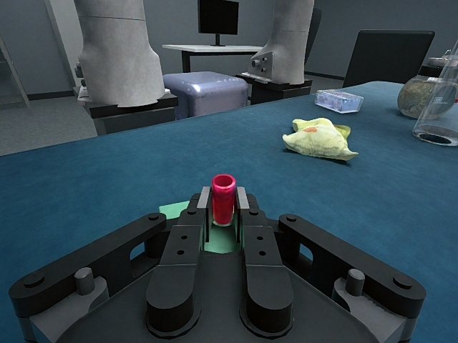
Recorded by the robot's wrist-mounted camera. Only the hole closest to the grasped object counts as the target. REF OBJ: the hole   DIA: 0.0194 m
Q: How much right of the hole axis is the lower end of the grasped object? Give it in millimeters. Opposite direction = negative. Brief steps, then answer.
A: Bottom at [223, 217], hole at [223, 217]
Gap along the axis ≈ 2.0 mm
Pushed straight in, it lands at [223, 219]
Its miss has a component of 0.1 px right
Scale that way ≈ 1.3 px/mm
Offset = 0.1 / 1.3 = 0.1 mm
Answer: 0.1
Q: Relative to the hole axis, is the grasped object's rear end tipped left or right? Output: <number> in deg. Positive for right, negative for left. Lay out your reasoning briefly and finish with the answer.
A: Bottom at [223, 217]
30 mm back along its center line: [223, 187]
If it were straight, that would be at [224, 185]
The difference has a component of 0.7 px left
At about 1.46 px/mm, that's 0.7 / 1.46 = 0.5 mm
Its rear end leans asin(0.5 / 30) = 1° that way, so its bottom points right
Answer: -1
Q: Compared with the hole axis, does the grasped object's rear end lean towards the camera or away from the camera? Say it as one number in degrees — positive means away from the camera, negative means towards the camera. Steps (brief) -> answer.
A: Bottom at [223, 217]
30 mm back along its center line: [223, 187]
If it were straight, that would be at [224, 185]
The difference has a component of 1.6 px towards the camera
At about 0.85 px/mm, that's 1.6 / 0.85 = 1.9 mm
Its rear end leans asin(1.9 / 30) = 4° that way, so its bottom points away from the camera
Answer: -4
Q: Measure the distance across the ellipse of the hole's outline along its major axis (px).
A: 25 px
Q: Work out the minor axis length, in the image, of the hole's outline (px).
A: 18 px
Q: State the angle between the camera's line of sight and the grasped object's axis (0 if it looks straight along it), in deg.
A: 43 degrees
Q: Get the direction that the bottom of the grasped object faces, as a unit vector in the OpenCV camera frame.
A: [-0.02, 0.82, 0.58]
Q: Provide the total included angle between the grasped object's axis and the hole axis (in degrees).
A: 4 degrees
